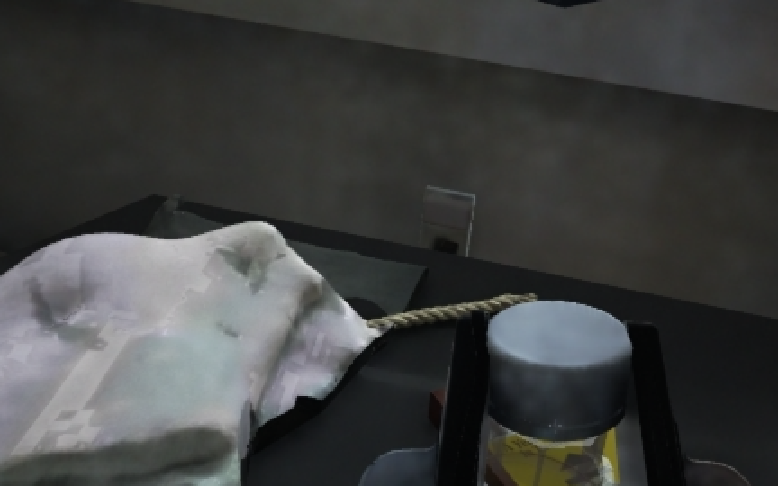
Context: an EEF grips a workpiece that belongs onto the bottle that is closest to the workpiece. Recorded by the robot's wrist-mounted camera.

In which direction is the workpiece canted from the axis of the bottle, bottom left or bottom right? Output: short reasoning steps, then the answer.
Bottom at [554, 395]
10 mm back along its center line: [557, 349]
If it were straight, that would be at [562, 351]
The difference has a component of 5.5 px left
At about 5.28 px/mm, that's 5.5 / 5.28 = 1.0 mm
Its back end leans asin(1.0 / 10) = 6° that way, so its bottom points right
Final answer: right
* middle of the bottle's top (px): [550, 409]
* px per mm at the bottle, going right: 5.2
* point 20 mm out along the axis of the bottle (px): [568, 318]
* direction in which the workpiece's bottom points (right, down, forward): [-0.06, 0.96, 0.28]
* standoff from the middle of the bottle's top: 2.1 mm
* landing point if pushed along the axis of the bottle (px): [552, 404]
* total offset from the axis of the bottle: 1.5 mm
